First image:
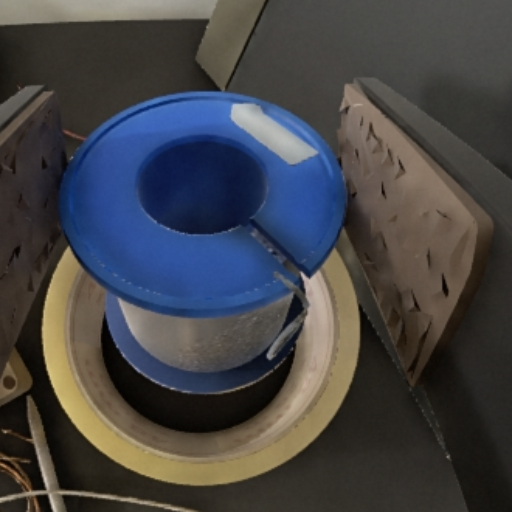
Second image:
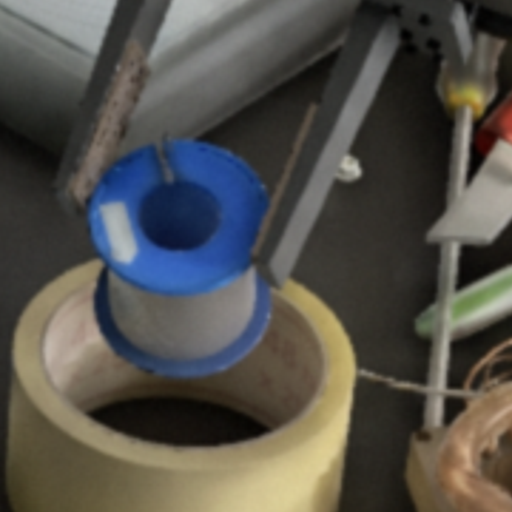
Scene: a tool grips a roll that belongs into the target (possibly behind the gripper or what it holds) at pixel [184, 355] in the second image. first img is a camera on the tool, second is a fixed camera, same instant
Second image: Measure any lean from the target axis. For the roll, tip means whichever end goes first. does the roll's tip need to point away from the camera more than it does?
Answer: no
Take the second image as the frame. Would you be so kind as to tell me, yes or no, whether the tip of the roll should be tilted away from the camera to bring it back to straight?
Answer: No
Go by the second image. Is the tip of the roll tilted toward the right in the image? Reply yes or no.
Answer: yes
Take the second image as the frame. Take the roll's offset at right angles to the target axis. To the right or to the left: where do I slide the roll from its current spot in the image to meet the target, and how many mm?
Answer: To the right, 2 mm
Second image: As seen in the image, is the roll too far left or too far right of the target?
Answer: Too far left
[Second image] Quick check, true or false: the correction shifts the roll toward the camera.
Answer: False
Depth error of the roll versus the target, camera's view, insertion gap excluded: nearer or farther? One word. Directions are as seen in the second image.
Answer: nearer
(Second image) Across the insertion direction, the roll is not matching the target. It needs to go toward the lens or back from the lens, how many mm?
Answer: Back from the lens, 5 mm.
